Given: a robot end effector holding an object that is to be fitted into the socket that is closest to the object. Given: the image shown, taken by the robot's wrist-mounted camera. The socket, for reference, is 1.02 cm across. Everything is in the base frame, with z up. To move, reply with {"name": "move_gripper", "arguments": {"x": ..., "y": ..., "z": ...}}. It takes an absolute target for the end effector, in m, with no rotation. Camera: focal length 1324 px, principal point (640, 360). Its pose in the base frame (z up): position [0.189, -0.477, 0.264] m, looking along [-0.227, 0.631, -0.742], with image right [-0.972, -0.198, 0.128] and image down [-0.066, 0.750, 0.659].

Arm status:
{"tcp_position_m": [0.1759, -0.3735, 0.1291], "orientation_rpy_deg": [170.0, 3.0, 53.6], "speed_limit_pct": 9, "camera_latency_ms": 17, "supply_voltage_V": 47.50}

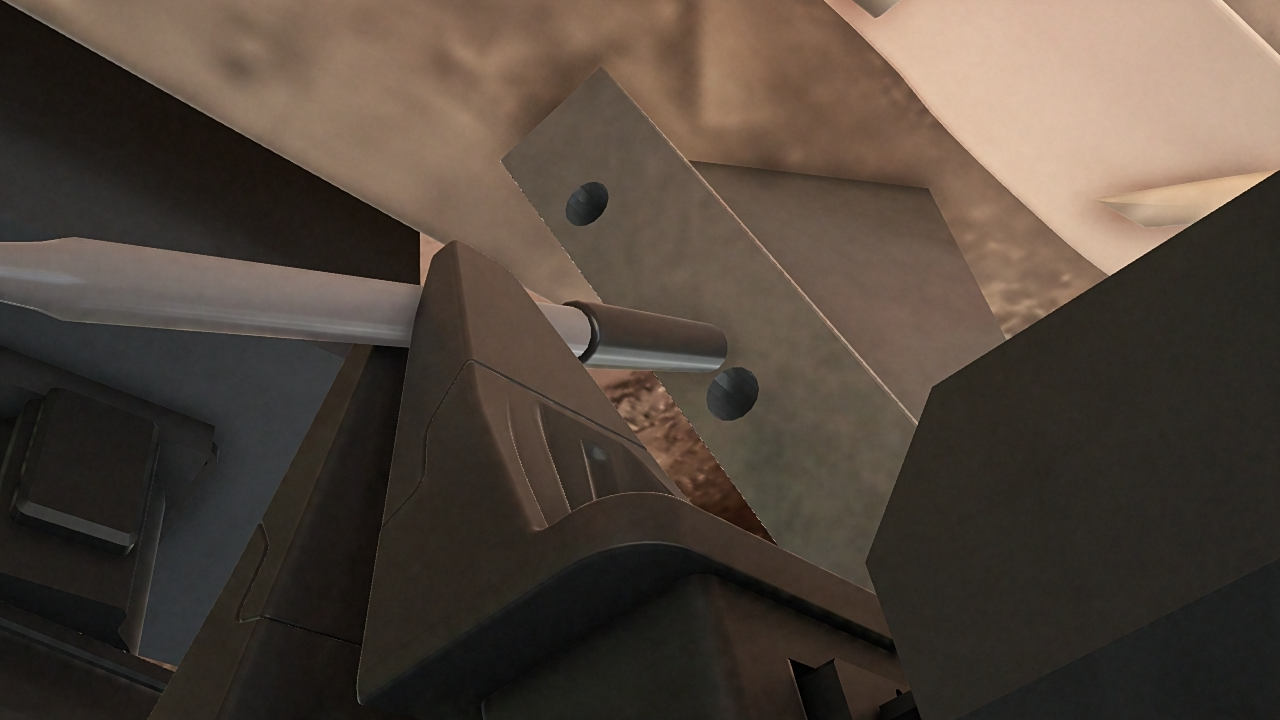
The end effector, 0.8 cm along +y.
{"name": "move_gripper", "arguments": {"x": 0.1759, "y": -0.3655, "z": 0.1291}}
